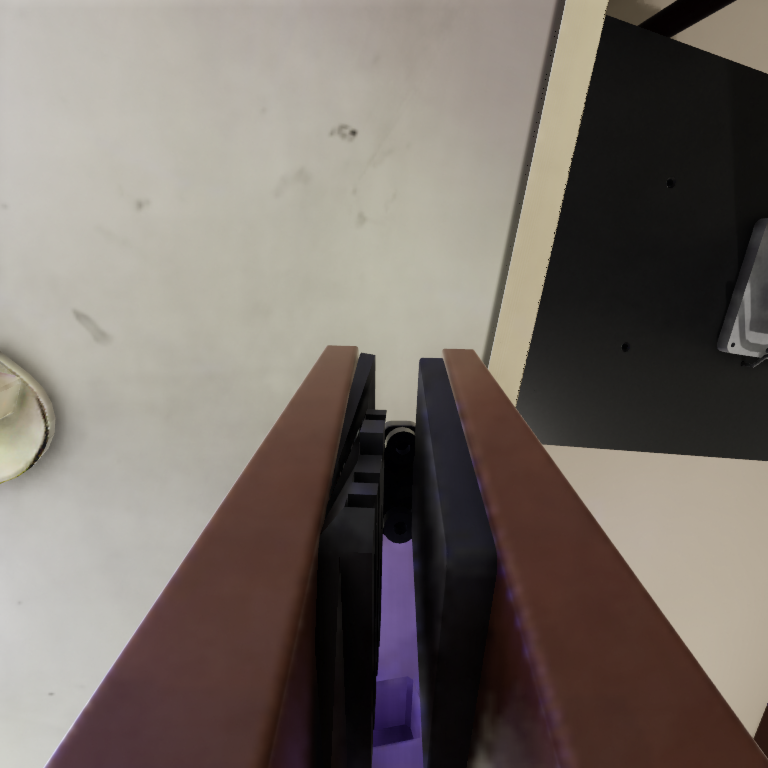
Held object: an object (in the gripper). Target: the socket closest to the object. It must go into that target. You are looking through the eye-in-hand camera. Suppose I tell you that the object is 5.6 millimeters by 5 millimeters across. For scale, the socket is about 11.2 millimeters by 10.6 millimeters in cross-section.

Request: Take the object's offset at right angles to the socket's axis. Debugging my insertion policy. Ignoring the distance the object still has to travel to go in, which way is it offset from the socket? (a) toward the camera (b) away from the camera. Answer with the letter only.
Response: b
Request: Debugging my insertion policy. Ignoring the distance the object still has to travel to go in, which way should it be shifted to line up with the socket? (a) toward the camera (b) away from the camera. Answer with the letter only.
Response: a
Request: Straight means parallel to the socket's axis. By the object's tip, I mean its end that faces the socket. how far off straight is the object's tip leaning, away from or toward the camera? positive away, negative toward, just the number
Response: -3°
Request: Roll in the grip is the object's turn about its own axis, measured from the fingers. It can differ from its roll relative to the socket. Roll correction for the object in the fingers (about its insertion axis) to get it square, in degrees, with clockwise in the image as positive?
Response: 5°
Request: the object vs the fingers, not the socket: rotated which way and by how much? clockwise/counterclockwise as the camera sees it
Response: counterclockwise, 5°
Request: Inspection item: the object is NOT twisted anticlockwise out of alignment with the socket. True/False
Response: True
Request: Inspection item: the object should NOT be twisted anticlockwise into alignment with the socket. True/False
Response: False
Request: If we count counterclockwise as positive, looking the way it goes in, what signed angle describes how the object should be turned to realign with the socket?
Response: 9°
